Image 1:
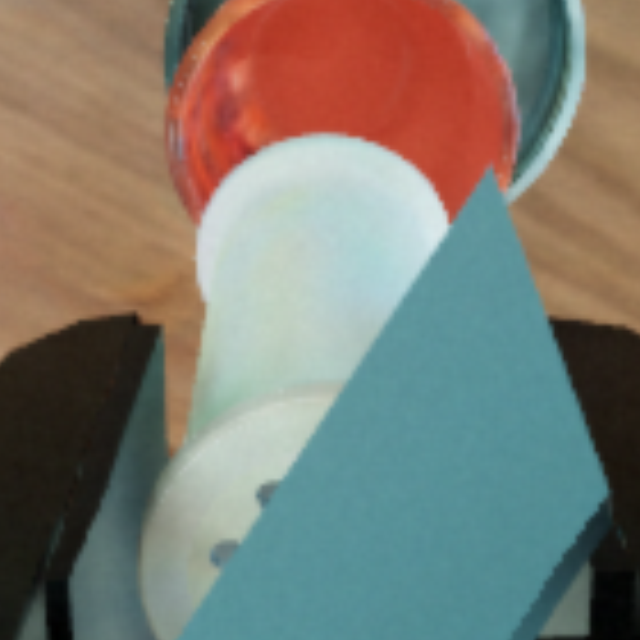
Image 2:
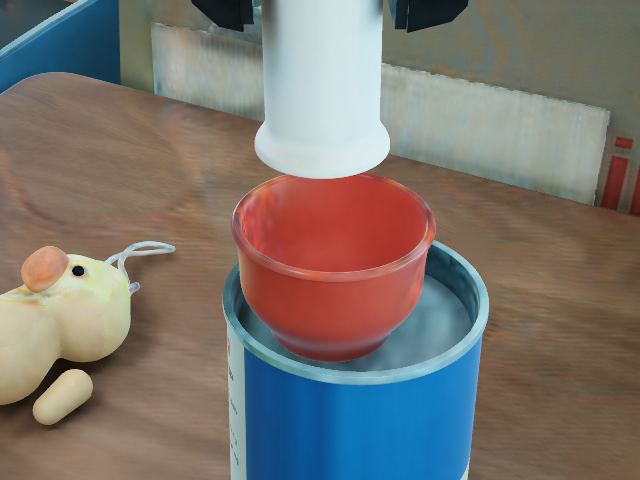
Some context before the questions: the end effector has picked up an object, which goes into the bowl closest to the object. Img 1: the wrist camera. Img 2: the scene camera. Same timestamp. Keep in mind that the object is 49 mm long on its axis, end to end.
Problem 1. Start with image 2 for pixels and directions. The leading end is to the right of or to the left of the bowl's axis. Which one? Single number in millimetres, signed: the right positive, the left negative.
-2.8
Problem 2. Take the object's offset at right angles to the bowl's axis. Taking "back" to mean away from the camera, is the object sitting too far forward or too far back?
too far forward
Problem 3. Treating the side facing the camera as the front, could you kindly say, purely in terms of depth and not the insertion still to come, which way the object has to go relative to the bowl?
Toward the back
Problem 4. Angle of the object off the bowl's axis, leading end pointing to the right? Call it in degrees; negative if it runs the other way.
1
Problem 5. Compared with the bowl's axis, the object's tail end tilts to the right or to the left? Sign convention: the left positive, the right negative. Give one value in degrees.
1
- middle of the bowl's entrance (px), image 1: (342, 139)
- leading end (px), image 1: (324, 253)
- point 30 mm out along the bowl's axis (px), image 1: (356, 250)
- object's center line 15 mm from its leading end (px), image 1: (326, 323)
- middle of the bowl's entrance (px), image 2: (333, 218)
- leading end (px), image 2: (322, 146)
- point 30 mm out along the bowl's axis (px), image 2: (336, 101)
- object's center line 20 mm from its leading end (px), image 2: (322, 61)
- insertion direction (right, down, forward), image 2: [-0.02, 0.84, 0.54]
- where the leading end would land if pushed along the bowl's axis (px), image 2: (320, 230)
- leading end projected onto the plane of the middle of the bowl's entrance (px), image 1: (319, 173)
